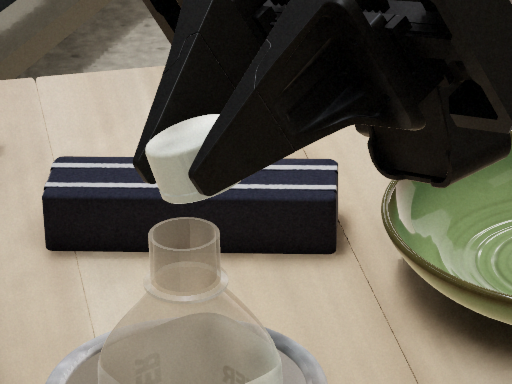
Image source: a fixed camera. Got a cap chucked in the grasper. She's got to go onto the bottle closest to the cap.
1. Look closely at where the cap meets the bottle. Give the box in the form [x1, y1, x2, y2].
[100, 80, 300, 280]
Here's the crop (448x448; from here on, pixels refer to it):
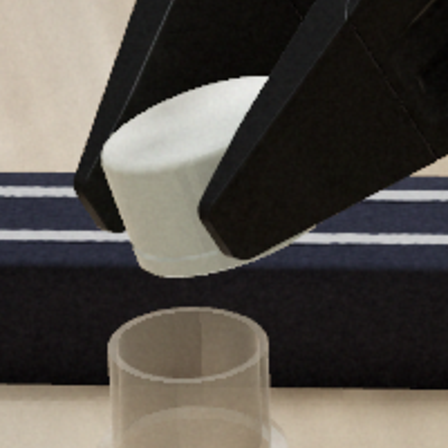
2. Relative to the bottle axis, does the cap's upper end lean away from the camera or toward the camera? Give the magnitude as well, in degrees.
Away, 6°
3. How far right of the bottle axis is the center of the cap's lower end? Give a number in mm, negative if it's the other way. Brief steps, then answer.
Leading end at [237, 228], bottle at [187, 344]
Gap along the axis ≈ 16.0 mm
Pushed straight on, it lands at [240, 320]
Its miss has a component of 53.8 px right
Scale that way ≈ 6.42 px/mm
Offset = 53.8 / 6.42 = 8.4 mm
=> 8.4
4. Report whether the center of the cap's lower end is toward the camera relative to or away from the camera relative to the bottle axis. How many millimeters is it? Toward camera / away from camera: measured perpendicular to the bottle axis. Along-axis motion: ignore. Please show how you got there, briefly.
Leading end at [237, 228], bottle at [187, 344]
Gap along the axis ≈ 16.0 mm
Pushed straight on, it lands at [240, 320]
Its miss has a component of 21.8 px away from the camera
Scale that way ≈ 3.0 px/mm
Offset = 21.8 / 3.0 = 7.3 mm
=> Away, 7.3 mm
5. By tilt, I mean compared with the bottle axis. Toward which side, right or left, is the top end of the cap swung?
left
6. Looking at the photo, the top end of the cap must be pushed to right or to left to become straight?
right
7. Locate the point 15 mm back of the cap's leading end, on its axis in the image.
[206, 142]
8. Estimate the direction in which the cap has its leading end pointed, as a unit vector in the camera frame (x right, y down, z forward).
[0.32, 0.88, 0.35]
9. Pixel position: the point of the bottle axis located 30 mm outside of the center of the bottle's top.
[181, 169]
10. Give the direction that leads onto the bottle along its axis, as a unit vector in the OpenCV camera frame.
[0.02, 0.89, 0.45]
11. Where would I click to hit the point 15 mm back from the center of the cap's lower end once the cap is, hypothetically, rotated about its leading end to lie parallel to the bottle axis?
[234, 141]
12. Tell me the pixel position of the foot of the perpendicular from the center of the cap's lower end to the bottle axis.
[184, 252]
